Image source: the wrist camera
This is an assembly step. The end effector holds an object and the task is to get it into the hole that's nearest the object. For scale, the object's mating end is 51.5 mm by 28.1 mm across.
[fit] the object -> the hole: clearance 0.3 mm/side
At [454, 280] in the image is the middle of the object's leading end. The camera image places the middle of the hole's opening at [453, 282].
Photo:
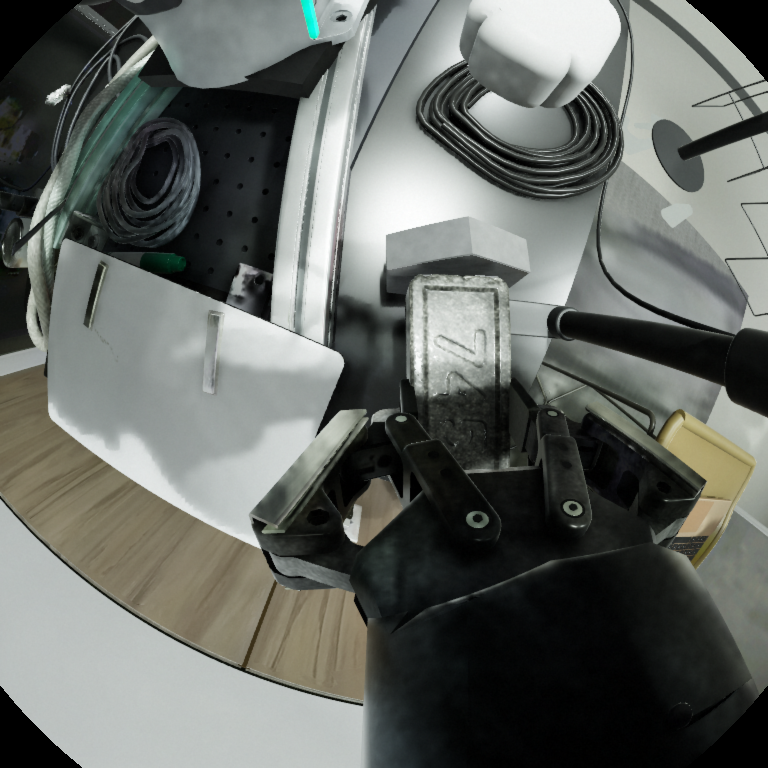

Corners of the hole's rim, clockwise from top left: [414, 274], [500, 276], [487, 289], [410, 288]
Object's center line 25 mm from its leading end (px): [456, 326]
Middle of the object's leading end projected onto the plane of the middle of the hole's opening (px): [453, 265]
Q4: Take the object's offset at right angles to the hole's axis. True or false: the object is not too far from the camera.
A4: True
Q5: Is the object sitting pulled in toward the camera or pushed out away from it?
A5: Pulled in toward the camera, 32 mm.
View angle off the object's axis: 74°
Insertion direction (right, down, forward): [-0.03, -1.00, -0.01]
